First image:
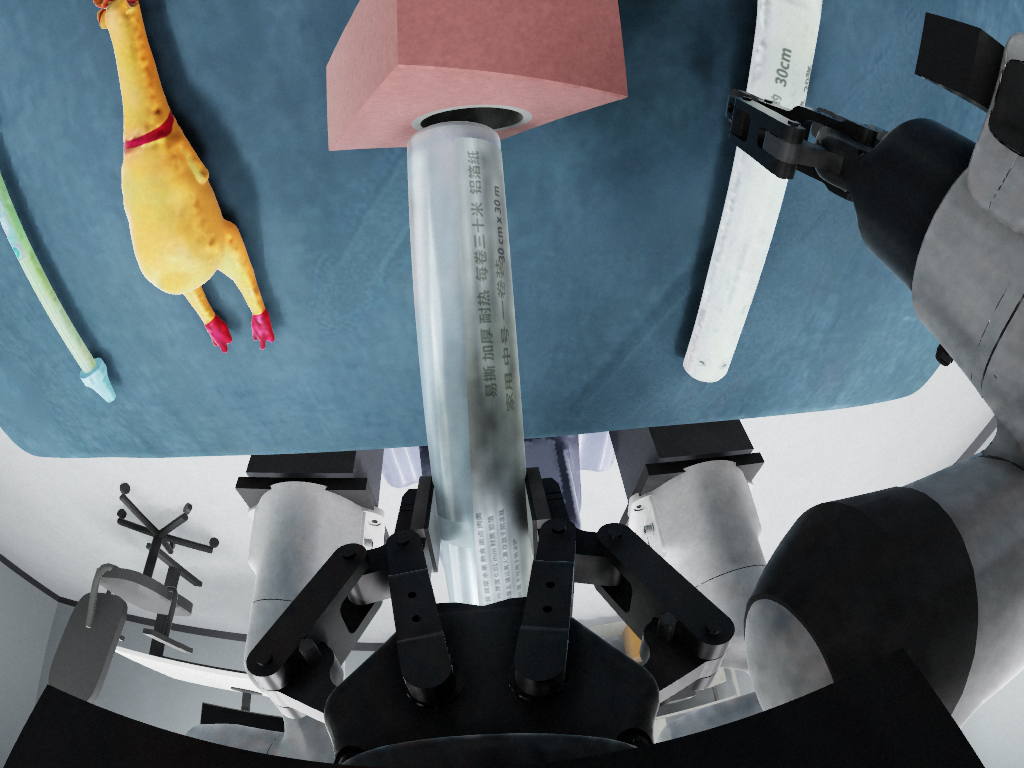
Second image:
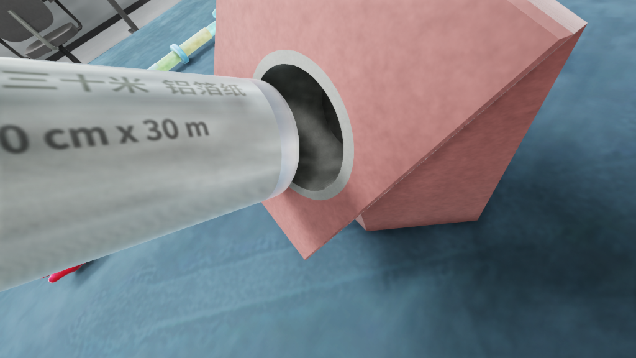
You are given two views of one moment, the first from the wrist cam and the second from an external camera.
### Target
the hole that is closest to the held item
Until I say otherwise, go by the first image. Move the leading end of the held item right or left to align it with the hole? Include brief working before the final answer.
Leading end at [453, 139], hole at [472, 120]
Gap along the axis ≈ 6.7 mm
Pushed straight in, it lands at [452, 124]
Its miss has a component of 19.8 px left
Scale that way ≈ 2.44 px/mm
Offset = 19.8 / 2.44 = 8.1 mm
Final answer: right
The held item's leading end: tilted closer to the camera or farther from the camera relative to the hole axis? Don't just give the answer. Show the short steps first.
If it were straight, the held item would be seen about 78° from end-on
It's seen about 65° from end-on
Its tail end leans 78 - 65 = 13° closer to the camera, so its leading end points farther from the camera
Final answer: farther
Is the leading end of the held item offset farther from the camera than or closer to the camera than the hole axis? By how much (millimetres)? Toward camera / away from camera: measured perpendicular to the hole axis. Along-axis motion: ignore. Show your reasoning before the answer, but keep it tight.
The first image: leading end at [453, 139], hole at [472, 120]
The second image: leading end at [263, 140], hole at [293, 133]
Let g be the gap along the axis, d the offset away from the first image's camera, and s the offset to the right in the first image
s ≈ -8.1 mm
In the first image it looks 7.3 mm out along the axis: 0.97 g + 0.24 d + 0.01 s = 7.3
In the second image it looks -1.5 mm across the axis (down is positive): 0.83 d + 0.55 s = -1.5
Solving: g = 6.7 mm, d = 3.6 mm
Final answer: farther, 3.6 mm
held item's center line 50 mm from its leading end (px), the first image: [460, 253]
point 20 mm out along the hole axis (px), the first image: [474, 167]
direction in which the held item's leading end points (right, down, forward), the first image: [-0.08, -0.99, -0.10]
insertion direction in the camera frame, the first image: [-0.06, -0.95, -0.32]
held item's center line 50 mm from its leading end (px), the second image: [50, 168]
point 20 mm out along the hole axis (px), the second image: [240, 154]
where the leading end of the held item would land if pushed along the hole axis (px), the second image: [278, 134]
